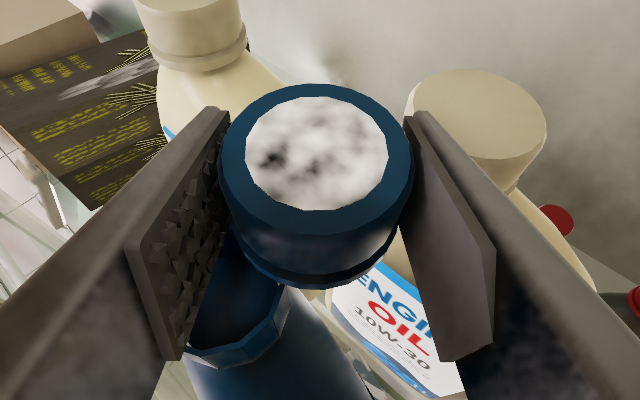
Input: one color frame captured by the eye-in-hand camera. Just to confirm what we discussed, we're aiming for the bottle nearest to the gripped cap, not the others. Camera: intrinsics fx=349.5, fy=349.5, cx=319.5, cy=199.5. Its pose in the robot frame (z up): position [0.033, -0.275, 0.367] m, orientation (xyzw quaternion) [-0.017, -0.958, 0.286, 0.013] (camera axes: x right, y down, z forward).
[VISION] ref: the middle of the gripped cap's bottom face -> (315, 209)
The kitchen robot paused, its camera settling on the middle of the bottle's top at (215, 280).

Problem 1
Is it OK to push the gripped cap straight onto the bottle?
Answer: Not yet. Swing the gripped cap's rear end 3 degrees to the far side, pivoting on its leading end. Move the gripped cap 29 mm left and 7 mm to the near side. Then slide it straight on.
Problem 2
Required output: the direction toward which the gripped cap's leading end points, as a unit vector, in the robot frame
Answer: [0.01, -0.06, -1.00]
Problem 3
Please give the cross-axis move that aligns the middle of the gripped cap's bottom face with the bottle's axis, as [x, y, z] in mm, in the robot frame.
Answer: [26.1, 14.2, 0.0]
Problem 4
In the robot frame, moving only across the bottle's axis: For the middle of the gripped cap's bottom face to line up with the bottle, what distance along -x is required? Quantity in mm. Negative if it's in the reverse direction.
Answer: -26
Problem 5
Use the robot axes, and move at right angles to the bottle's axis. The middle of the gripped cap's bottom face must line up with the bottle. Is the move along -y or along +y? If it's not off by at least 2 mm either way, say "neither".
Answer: +y
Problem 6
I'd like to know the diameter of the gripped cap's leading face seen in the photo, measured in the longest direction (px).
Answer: 164 px
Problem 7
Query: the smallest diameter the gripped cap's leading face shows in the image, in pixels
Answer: 145 px
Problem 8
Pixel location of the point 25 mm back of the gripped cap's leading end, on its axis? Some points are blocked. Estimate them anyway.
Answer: (316, 148)
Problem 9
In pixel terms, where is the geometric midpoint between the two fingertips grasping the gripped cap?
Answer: (316, 157)
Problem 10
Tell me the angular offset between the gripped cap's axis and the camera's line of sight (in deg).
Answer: 28 degrees
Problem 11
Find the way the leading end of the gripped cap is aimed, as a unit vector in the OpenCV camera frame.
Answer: [-0.03, 0.50, 0.87]
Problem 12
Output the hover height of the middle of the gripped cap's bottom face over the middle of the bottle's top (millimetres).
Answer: 11 mm
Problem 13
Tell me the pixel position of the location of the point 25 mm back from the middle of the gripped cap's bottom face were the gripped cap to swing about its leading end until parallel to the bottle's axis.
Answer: (315, 142)
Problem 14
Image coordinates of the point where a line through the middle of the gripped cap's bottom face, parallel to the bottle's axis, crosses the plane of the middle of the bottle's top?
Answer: (314, 229)
